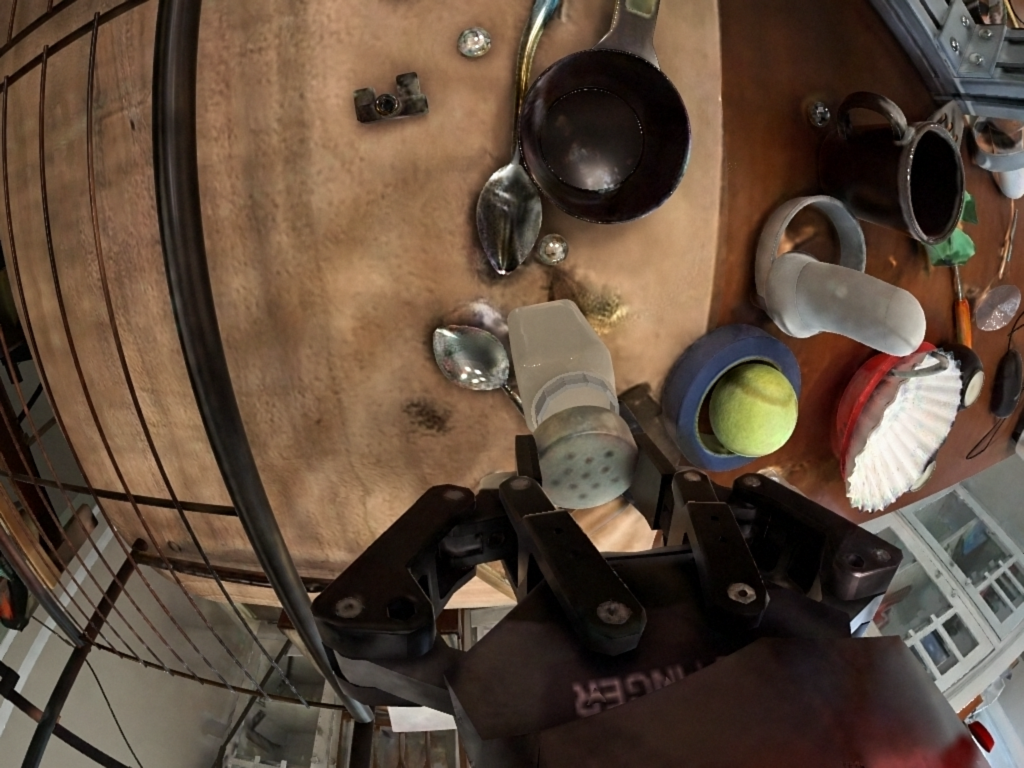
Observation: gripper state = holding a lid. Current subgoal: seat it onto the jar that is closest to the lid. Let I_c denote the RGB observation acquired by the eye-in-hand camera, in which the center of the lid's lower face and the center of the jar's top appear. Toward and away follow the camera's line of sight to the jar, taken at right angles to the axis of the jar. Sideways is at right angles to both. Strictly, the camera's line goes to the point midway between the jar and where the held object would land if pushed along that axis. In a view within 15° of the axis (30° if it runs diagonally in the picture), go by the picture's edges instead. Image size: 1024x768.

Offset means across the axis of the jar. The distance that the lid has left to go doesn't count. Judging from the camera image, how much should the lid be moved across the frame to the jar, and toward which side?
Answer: 3.5 mm toward the right

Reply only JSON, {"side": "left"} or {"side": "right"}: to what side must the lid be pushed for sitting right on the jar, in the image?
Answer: {"side": "right"}

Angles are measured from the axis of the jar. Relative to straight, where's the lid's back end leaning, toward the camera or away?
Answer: It's leaning away from the camera.

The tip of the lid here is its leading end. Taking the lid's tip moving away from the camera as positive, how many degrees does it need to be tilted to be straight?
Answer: 4°

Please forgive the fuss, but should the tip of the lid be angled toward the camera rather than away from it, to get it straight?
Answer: No

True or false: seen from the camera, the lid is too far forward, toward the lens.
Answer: False

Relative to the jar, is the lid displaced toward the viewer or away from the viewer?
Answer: Away from the viewer

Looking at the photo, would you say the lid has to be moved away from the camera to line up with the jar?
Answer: No

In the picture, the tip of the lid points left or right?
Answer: right

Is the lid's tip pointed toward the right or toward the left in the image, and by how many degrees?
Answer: Toward the right, 3°
